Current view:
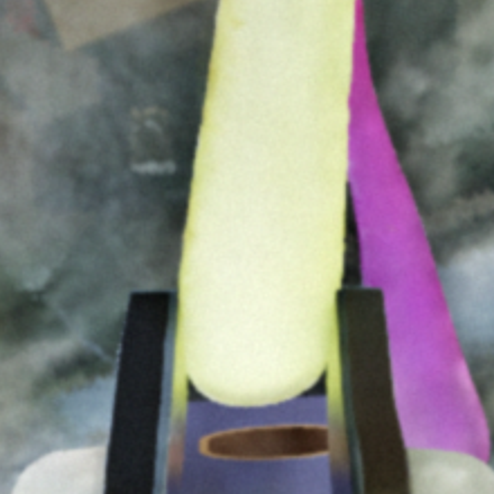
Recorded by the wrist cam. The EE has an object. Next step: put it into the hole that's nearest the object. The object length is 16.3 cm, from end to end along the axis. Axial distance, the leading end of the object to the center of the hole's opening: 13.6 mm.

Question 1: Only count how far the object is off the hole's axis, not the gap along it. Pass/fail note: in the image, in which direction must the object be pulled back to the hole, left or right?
Right
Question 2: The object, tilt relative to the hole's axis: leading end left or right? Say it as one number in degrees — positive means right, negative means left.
1
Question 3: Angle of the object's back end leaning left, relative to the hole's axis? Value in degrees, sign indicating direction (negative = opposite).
1
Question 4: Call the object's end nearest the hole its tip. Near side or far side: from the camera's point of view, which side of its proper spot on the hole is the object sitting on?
Near side
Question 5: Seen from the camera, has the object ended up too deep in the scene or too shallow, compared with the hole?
Too shallow
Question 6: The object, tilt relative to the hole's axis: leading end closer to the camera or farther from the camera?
closer
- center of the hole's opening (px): (278, 442)
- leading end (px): (253, 402)
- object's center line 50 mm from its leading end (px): (266, 158)
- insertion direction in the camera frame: [-0.04, 0.55, 0.83]
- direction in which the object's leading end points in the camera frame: [-0.02, 0.61, 0.79]
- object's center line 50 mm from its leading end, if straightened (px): (273, 178)
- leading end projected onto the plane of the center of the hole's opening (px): (250, 444)
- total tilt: 4°
